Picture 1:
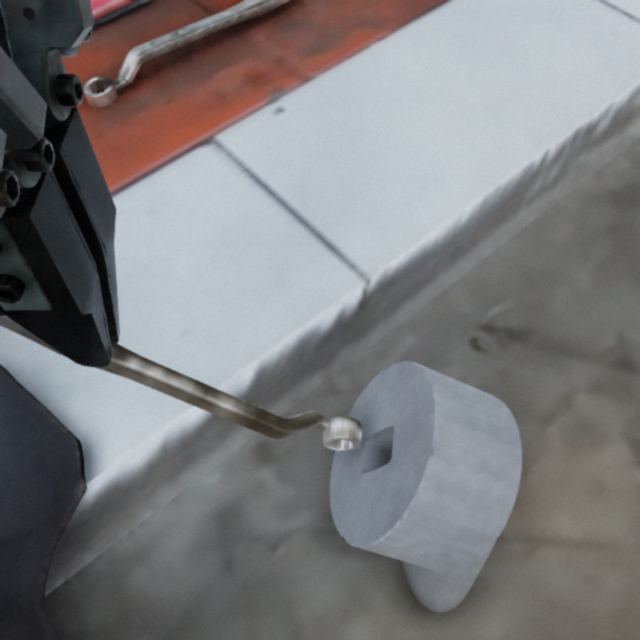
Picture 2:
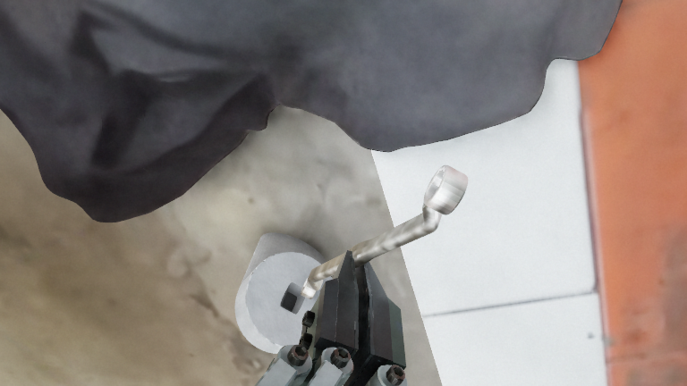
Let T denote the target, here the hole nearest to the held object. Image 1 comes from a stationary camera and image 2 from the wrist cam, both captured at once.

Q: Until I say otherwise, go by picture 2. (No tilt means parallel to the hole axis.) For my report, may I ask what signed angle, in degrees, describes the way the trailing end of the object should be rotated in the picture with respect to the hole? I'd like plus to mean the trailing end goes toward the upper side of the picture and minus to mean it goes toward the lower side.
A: +5°
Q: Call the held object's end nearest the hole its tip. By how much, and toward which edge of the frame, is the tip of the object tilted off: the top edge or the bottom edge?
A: 5° toward the top edge
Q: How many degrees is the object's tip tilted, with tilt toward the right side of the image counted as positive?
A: 2°
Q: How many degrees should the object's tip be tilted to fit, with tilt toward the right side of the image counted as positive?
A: -2°
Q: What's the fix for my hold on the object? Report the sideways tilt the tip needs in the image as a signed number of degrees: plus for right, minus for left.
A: -2°
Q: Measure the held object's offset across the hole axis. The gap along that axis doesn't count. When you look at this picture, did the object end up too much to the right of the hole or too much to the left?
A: right
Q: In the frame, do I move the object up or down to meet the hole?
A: down
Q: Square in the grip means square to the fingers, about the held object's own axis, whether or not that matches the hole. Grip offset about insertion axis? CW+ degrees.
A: +6°
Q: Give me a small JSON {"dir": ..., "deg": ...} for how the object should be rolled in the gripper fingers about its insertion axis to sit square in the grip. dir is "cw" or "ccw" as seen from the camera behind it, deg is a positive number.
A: {"dir": "ccw", "deg": 6}
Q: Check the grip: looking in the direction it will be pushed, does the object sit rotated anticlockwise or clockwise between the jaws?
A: It sits rotated clockwise between the jaws.
